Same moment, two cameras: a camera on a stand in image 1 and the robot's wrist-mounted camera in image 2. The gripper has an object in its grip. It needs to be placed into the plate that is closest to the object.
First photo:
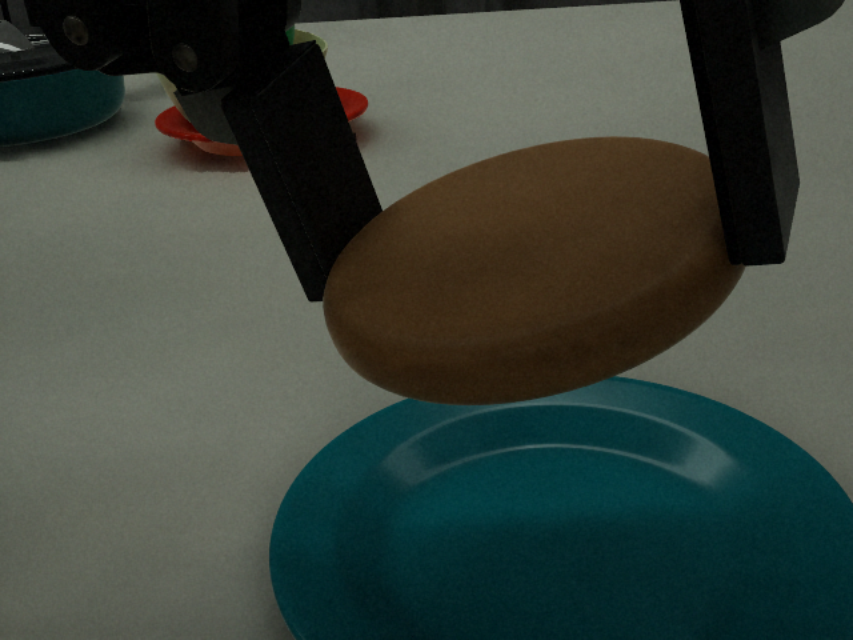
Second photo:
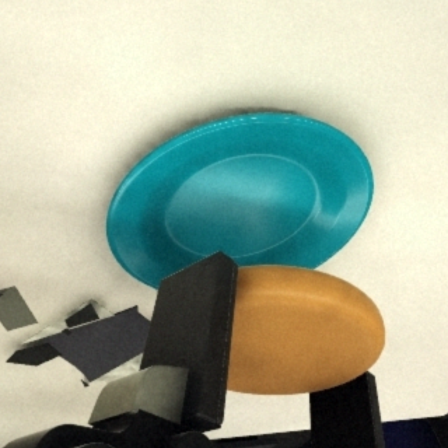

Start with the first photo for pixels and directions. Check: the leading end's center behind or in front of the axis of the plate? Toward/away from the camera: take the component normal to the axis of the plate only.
behind
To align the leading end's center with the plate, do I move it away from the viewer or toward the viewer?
toward
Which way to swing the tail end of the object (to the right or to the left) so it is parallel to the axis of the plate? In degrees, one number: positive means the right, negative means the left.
12.9
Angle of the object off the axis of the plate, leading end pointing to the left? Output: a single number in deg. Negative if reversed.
-12.9
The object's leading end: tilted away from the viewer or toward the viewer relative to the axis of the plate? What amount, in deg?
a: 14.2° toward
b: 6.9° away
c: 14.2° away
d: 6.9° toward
b
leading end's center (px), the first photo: (535, 281)
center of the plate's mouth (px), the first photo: (556, 511)
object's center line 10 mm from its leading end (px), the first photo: (520, 226)
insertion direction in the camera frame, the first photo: [0.06, 0.90, 0.44]
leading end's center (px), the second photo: (271, 323)
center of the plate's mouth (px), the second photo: (247, 224)
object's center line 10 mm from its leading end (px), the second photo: (271, 354)
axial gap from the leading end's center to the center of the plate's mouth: 42.5 mm
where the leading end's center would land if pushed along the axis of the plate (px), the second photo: (243, 218)
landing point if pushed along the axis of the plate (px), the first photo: (538, 501)
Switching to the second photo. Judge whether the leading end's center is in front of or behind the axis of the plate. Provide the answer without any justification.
in front
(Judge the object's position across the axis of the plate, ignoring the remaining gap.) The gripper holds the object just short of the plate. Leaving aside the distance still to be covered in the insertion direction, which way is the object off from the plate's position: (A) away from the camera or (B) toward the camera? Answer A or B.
B
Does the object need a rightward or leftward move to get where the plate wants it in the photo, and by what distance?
Rightward, 0.6 mm
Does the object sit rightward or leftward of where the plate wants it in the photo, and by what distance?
Leftward, 0.6 mm
